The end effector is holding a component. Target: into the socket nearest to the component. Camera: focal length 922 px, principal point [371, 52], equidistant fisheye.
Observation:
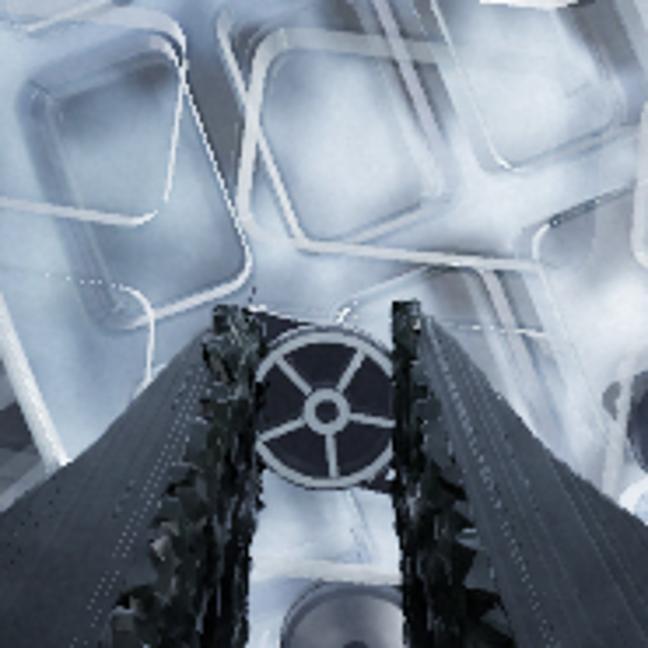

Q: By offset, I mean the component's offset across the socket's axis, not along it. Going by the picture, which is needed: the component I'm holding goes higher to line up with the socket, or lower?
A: lower
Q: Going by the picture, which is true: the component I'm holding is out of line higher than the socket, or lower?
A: higher
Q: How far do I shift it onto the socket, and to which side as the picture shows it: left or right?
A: 7.4 mm to the right
